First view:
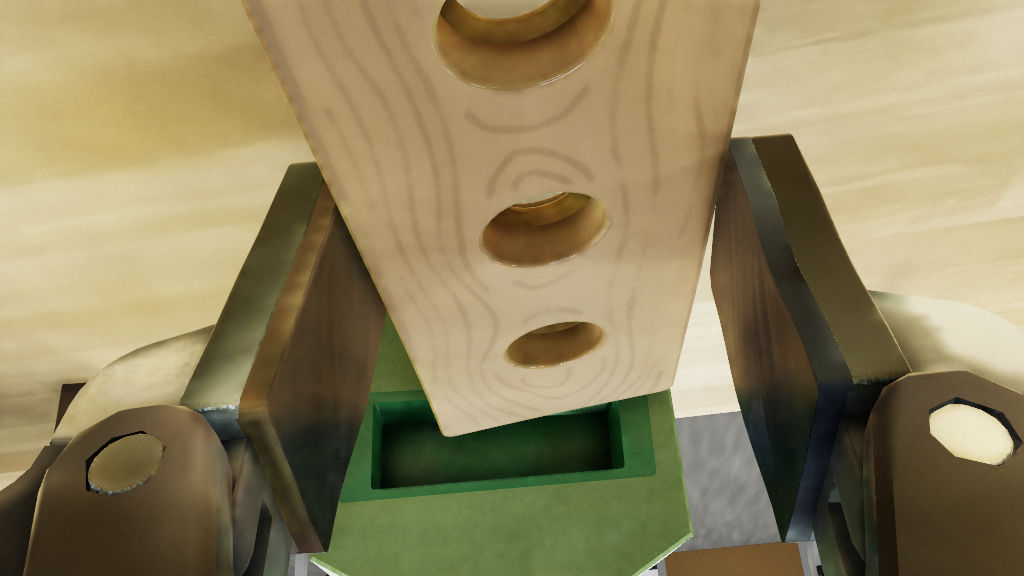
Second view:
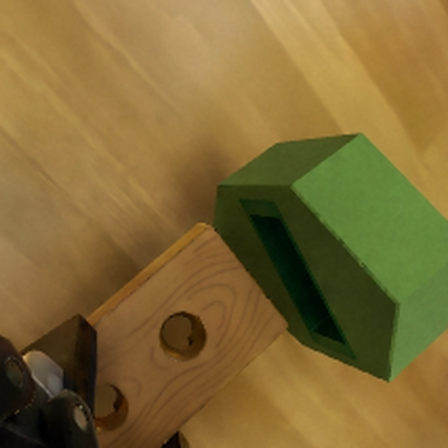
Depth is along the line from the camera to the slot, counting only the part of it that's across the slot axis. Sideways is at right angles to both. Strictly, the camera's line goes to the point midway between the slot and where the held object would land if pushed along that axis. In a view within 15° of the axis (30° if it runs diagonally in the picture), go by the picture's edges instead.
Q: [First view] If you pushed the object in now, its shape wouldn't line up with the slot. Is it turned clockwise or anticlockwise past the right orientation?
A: It's turned anticlockwise past it.
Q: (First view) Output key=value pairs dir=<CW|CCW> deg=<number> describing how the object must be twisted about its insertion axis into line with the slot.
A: dir=CW deg=6
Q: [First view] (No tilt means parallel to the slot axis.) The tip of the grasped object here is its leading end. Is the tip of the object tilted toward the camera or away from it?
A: toward
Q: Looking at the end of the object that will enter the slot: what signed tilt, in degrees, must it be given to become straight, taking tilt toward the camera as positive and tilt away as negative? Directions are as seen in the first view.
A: -2°
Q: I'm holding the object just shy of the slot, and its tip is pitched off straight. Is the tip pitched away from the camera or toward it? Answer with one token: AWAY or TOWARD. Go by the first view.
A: TOWARD
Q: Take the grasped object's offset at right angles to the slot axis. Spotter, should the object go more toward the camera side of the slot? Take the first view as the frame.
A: Yes
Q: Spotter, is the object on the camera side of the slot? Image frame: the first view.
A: No
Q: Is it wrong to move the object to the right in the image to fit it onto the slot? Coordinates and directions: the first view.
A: Yes
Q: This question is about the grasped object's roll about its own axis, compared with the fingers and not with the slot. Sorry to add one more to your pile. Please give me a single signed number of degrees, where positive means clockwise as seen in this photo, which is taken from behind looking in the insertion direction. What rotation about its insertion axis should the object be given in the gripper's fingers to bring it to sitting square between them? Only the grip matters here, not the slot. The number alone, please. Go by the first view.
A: 9
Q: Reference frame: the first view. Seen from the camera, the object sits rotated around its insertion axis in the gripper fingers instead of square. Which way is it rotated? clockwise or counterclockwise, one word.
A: counterclockwise
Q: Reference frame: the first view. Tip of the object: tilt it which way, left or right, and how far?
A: 7° to the left
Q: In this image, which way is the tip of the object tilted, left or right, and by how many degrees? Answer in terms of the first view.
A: Right, 7 degrees
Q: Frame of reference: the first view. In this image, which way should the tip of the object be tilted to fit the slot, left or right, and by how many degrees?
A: Left, 7 degrees
